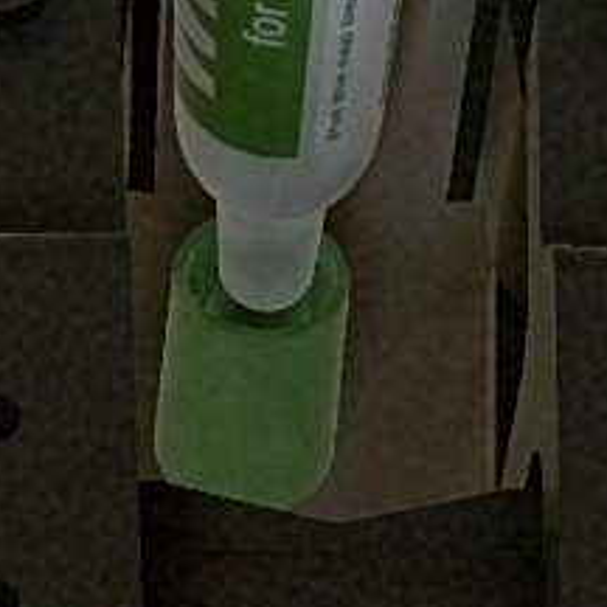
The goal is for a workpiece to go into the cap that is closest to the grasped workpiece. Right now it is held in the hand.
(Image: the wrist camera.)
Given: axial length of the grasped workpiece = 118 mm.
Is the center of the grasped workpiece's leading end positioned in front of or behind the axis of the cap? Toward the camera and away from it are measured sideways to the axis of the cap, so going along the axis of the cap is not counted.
In front

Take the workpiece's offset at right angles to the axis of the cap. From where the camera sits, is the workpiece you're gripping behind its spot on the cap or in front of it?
In front

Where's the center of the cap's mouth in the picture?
(261, 272)

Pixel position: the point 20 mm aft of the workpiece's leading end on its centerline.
(261, 187)

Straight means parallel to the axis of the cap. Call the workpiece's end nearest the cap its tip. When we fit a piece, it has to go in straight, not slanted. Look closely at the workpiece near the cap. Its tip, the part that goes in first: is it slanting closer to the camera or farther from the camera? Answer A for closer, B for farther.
B

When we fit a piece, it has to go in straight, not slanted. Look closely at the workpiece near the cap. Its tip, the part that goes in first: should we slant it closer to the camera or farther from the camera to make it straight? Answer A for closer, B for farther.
A

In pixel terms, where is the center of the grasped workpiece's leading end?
(252, 313)

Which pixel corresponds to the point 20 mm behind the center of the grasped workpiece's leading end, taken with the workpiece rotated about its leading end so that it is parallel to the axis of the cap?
(268, 149)

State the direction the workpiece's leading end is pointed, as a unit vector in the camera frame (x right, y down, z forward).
[-0.08, 0.59, 0.80]

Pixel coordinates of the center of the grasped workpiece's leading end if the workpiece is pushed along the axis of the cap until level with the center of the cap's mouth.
(252, 317)

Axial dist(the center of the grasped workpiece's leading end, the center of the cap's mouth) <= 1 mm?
Yes

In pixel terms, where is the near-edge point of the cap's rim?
(256, 329)
